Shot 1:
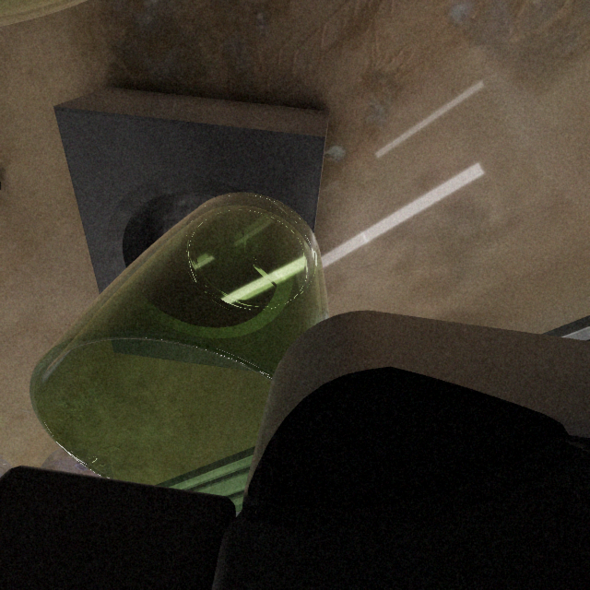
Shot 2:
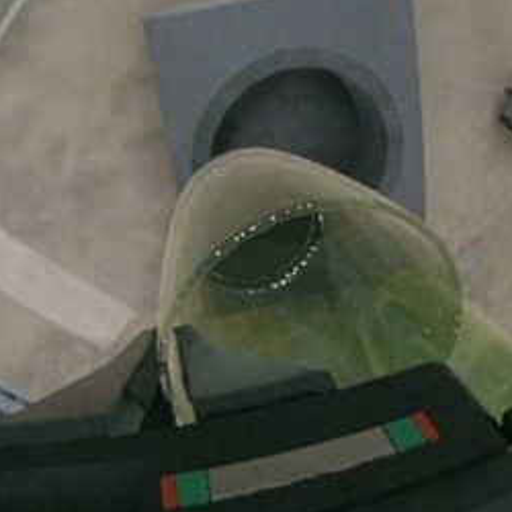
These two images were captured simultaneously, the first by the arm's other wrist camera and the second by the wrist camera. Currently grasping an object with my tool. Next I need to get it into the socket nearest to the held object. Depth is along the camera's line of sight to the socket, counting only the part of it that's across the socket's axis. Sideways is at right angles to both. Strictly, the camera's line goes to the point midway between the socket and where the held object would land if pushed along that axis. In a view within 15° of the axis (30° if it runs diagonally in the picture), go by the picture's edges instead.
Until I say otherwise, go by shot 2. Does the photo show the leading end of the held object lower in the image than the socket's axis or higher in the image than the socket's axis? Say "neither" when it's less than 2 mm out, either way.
Lower
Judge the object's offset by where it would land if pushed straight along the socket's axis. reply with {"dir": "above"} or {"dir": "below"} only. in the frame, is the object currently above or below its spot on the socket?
{"dir": "below"}
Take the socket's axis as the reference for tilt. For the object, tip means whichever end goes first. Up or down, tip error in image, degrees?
Down 3°
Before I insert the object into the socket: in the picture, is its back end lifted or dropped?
Lifted
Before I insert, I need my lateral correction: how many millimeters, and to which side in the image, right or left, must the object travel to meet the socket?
24.3 mm, right
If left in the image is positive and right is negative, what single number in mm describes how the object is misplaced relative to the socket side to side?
+24.3 mm
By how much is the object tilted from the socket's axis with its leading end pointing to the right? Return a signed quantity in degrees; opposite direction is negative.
-1
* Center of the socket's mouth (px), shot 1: [200, 267]
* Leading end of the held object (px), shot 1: [251, 256]
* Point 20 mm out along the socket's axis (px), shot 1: [187, 290]
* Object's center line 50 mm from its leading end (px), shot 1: [221, 334]
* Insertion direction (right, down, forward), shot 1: [0.10, -0.58, 0.81]
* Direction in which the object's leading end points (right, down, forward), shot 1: [0.13, -0.62, 0.77]
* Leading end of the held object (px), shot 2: [250, 222]
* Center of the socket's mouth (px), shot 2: [303, 159]
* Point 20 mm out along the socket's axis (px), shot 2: [317, 175]
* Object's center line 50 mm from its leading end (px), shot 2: [283, 278]
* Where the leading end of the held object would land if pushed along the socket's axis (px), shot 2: [244, 210]
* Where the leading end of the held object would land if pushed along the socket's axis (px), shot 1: [256, 243]
